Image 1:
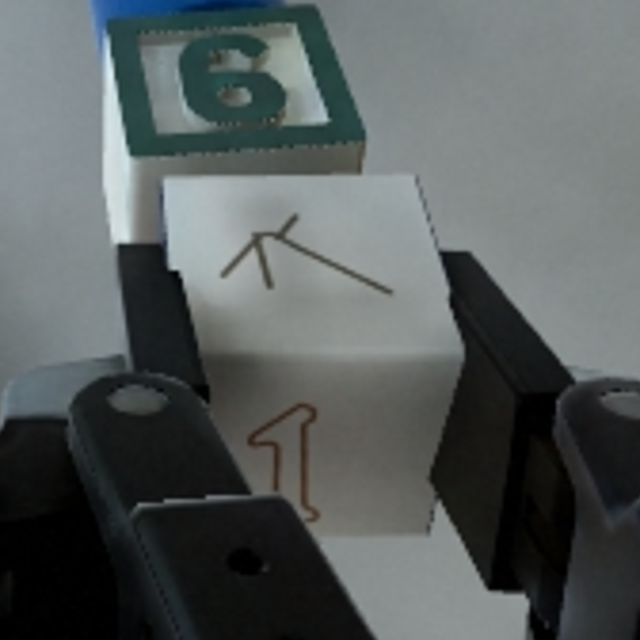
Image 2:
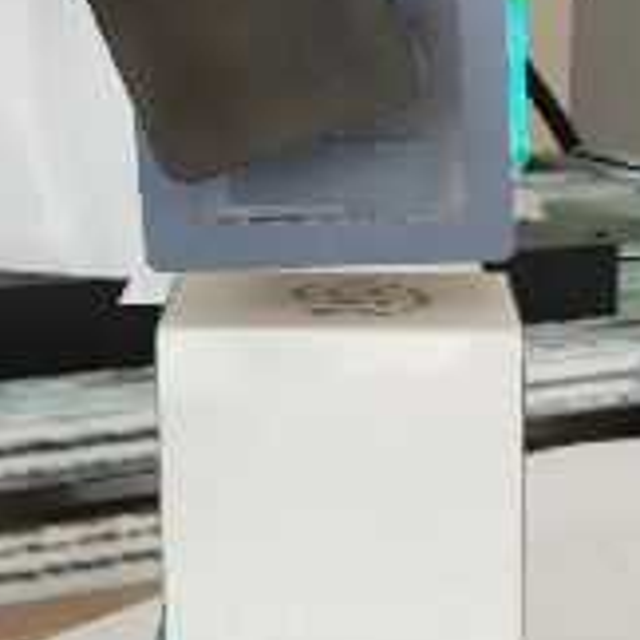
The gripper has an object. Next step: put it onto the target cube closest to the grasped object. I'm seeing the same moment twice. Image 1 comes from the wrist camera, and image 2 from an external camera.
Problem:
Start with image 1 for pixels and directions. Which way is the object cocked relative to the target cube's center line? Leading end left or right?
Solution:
Right
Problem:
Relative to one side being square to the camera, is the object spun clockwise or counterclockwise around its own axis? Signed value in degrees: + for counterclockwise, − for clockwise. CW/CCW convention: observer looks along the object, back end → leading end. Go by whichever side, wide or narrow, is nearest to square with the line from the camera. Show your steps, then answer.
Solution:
Across its leading end, its midline runs from (154, 267) to (397, 263)
Square to the camera, that would run from (156, 287) to (398, 242)
So it's rolled about 13° clockwise
So: -13
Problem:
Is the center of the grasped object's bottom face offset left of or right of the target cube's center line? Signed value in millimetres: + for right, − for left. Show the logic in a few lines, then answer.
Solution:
Leading end at (276, 265), target cube at (242, 239)
Gap along the axis ≈ 5.6 mm
Pushed straight on, it lands at (267, 234)
Its miss has a component of 25.8 px right
Scale that way ≈ 7.87 px/mm
Offset = 25.8 / 7.87 = 3.3 mm
So: +3.3
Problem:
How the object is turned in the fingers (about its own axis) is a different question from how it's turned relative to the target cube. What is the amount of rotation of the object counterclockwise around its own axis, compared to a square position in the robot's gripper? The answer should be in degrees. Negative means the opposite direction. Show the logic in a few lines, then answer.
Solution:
Across its leading end, its midline runs from (154, 267) to (397, 263)
Square in the fingers, that would run from (154, 264) to (397, 267)
So it's rolled about 2° counterclockwise
So: +2
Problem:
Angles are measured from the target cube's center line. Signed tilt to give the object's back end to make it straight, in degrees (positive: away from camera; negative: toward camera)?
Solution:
+4°
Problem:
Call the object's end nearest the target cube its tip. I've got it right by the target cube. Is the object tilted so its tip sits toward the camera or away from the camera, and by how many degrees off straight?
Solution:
Tip away from the camera, 4°
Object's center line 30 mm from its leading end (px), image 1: (313, 451)
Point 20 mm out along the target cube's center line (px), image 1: (272, 357)
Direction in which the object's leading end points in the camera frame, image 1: [0.00, -0.61, 0.80]
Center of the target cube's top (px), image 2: (344, 296)
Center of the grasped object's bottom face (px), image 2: (338, 227)
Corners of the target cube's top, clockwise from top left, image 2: (177, 264), (509, 271), (527, 331), (151, 325)
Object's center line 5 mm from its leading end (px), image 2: (335, 172)
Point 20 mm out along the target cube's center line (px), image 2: (345, 69)
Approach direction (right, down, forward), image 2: [-0.06, 0.97, 0.22]
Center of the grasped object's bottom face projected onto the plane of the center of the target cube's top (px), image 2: (337, 289)
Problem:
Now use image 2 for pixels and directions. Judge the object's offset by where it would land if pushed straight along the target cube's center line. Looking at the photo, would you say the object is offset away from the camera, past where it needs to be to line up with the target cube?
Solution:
Yes
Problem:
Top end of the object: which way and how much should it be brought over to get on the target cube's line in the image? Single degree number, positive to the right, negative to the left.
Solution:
3°
